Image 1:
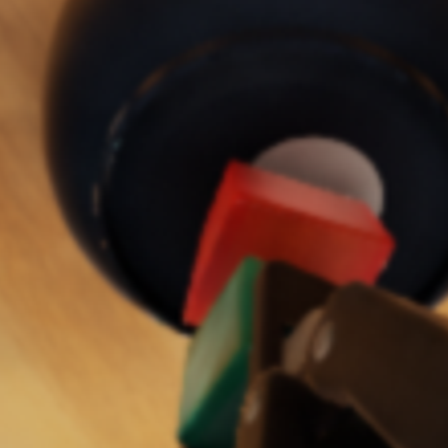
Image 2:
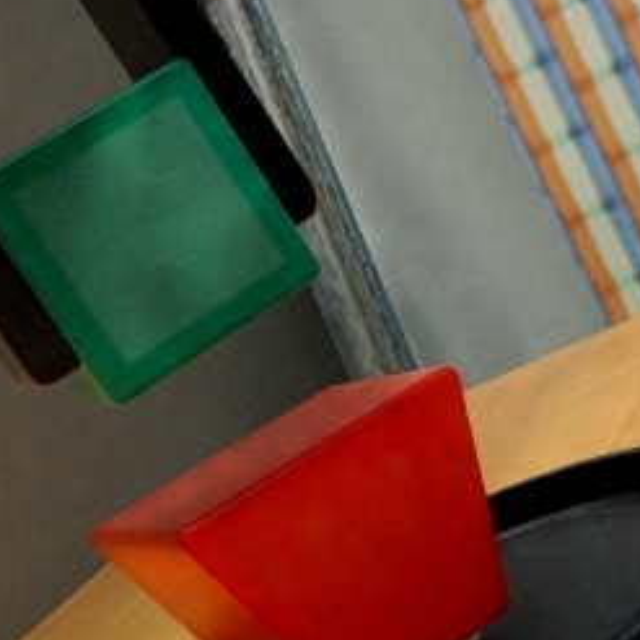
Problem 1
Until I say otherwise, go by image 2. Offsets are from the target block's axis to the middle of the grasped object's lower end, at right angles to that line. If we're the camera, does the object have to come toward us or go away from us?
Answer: away from us

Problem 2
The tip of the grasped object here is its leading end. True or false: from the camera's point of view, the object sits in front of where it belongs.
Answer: True

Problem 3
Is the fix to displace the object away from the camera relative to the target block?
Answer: Yes

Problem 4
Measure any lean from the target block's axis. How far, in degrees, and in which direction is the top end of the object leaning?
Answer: 5° to the left
